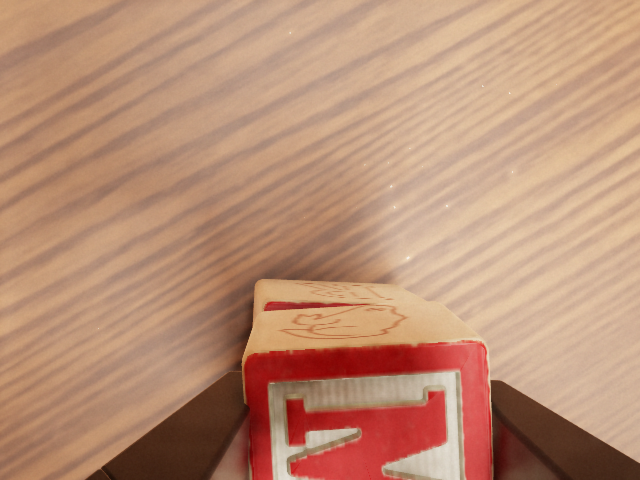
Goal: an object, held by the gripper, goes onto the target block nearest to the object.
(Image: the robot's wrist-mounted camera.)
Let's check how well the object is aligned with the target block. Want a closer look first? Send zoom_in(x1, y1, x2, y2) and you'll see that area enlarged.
zoom_in(170, 110, 540, 480)
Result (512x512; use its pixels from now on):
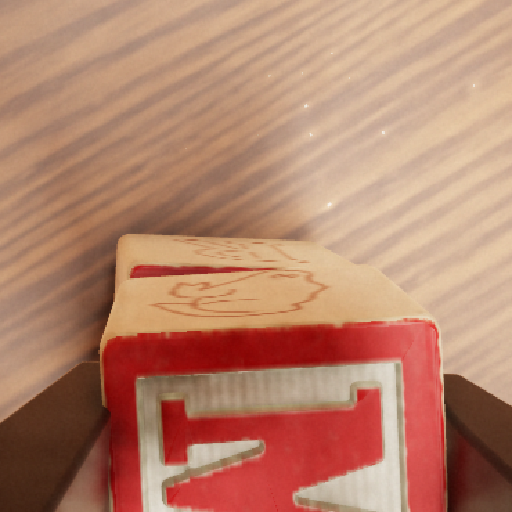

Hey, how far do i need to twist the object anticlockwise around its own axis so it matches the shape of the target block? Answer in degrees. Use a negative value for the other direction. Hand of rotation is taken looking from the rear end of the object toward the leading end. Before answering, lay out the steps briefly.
Across its leading end, its midline runs from (125, 406) to (384, 390)
Matched to the target block, that would run from (125, 392) to (383, 404)
So it's rolled about 6° anticlockwise
=> -6

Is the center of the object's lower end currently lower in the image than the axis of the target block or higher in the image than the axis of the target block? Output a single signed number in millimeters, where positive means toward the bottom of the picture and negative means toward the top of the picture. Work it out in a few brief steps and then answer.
Leading end at (255, 398), target block at (246, 390)
Gap along the axis ≈ 4.6 mm
Pushed straight on, it lands at (248, 388)
Its miss has a component of 1.9 px toward the top of the picture
Scale that way ≈ 8.23 px/mm
Offset = 1.9 / 8.23 = 0.2 mm
=> -0.2

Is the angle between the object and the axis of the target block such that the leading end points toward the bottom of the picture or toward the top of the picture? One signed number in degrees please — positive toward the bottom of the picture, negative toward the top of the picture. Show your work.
Leading end at (255, 398)
20 mm back along its center line: (269, 456)
If it were straight, that would be at (290, 453)
The difference has a component of 1.8 px toward the bottom of the picture
At about 10.14 px/mm, that's 1.8 / 10.14 = 0.2 mm
Its rear end leans asin(0.2 / 20) = 1° that way, so its leading end points toward the top of the picture
=> -1

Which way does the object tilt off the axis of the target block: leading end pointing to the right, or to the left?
Right

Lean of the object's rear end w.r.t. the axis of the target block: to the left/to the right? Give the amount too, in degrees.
6° left

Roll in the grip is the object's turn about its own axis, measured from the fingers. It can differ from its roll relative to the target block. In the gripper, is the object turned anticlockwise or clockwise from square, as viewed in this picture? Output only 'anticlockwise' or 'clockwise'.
anticlockwise

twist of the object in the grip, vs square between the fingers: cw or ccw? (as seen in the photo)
ccw

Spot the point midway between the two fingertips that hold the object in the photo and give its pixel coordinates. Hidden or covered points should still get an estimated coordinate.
(245, 416)

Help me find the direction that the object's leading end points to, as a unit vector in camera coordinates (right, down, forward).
[-0.03, -0.07, 1.00]

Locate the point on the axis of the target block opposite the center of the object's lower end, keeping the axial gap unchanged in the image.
(253, 400)
